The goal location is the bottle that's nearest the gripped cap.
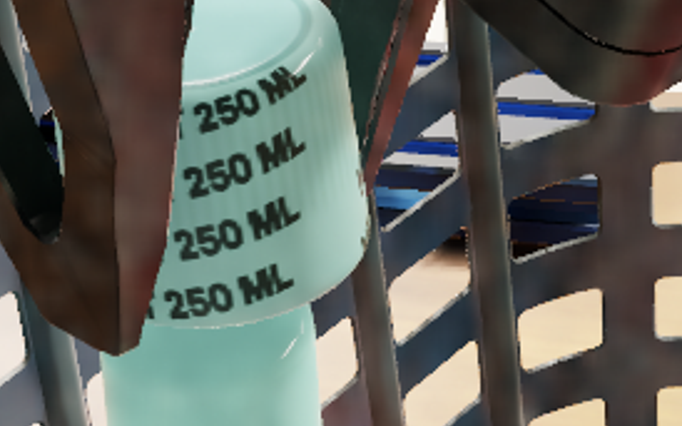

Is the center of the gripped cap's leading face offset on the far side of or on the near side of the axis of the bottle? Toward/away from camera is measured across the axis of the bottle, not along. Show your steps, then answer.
Lower end at [223, 255], bottle at [205, 318]
Gap along the axis ≈ 5.6 mm
Pushed straight on, it lands at [226, 296]
Its miss has a component of 20.5 px to the far side
Scale that way ≈ 5.02 px/mm
Offset = 20.5 / 5.02 = 4.1 mm
Final answer: far side

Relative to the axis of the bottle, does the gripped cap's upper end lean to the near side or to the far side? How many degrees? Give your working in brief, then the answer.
Lower end at [223, 255]
20 mm back along its center line: [200, 99]
If it were straight, that would be at [211, 101]
The difference has a component of 3.4 px to the far side
At about 4.67 px/mm, that's 3.4 / 4.67 = 0.7 mm
Its upper end leans asin(0.7 / 20) = 2° that way, so its lower end points to the near side
Final answer: far side, 2°

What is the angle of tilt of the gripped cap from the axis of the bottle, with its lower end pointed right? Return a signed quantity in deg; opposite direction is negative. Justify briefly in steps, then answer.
Lower end at [223, 255]
20 mm back along its center line: [200, 99]
If it were straight, that would be at [211, 101]
The difference has a component of 10.3 px left
At about 9.21 px/mm, that's 10.3 / 9.21 = 1.1 mm
Its upper end leans asin(1.1 / 20) = 3° that way, so its lower end points right
Final answer: 3
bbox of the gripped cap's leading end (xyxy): [78, 179, 370, 336]
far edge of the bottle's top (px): [200, 259]
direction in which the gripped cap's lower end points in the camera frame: [0.14, 0.85, 0.51]
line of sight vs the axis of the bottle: 55°
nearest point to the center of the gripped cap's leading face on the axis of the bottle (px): [201, 277]
